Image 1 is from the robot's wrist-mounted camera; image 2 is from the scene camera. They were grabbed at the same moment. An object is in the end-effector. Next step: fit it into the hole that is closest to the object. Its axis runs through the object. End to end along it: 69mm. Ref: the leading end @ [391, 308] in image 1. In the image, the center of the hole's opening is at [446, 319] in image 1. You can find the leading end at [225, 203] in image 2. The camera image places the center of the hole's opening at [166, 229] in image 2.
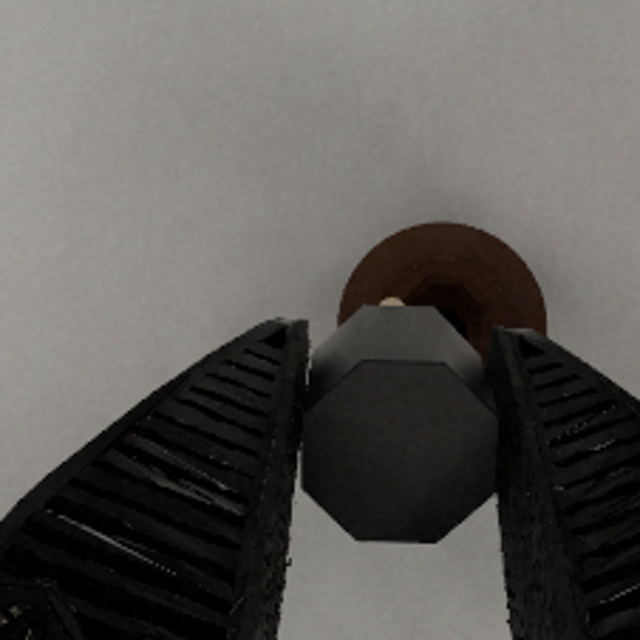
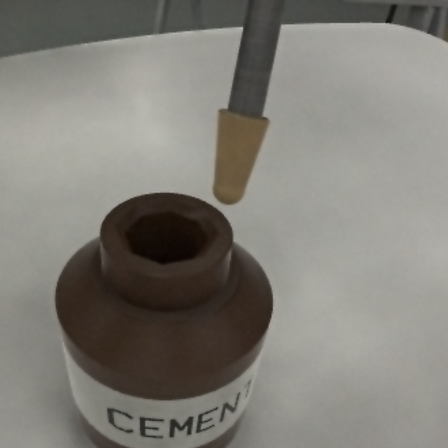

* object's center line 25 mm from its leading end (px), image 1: [393, 348]
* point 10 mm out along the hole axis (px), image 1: [449, 314]
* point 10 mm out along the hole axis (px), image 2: [168, 178]
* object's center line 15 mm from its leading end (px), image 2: [246, 102]
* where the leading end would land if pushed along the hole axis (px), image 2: [219, 251]
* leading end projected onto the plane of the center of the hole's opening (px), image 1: [391, 313]
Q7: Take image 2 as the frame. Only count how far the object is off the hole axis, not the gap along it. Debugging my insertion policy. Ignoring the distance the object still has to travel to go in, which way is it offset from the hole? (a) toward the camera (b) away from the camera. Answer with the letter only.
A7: a
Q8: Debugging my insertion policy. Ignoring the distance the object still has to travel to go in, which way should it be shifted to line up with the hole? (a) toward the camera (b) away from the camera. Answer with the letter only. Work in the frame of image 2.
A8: b
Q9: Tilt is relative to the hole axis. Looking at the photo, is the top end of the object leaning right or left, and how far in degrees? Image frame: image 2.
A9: Right, 6°
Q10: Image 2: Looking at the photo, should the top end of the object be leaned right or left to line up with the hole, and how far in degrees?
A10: Left, 6°
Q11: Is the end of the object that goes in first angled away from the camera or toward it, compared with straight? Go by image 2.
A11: toward
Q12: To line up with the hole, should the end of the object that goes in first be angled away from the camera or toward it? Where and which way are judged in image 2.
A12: away
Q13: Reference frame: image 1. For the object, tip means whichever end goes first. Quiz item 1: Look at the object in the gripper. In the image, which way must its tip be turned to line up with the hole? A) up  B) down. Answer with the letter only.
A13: B
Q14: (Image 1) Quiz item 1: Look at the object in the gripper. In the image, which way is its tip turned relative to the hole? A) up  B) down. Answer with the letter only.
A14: A
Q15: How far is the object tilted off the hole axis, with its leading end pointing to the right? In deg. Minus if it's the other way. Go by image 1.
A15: -1
